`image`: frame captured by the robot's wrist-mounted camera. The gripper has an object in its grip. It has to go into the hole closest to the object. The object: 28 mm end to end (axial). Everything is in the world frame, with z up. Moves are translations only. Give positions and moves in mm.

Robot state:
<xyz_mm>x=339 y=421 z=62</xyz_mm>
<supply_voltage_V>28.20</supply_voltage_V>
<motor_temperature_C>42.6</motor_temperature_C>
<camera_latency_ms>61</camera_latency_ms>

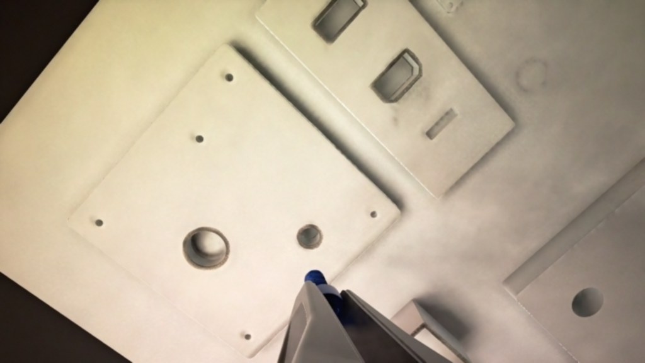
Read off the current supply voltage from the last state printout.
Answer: 28.20 V

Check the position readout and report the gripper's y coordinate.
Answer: 421

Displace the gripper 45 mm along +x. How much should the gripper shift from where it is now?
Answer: x=45 y=0 z=0
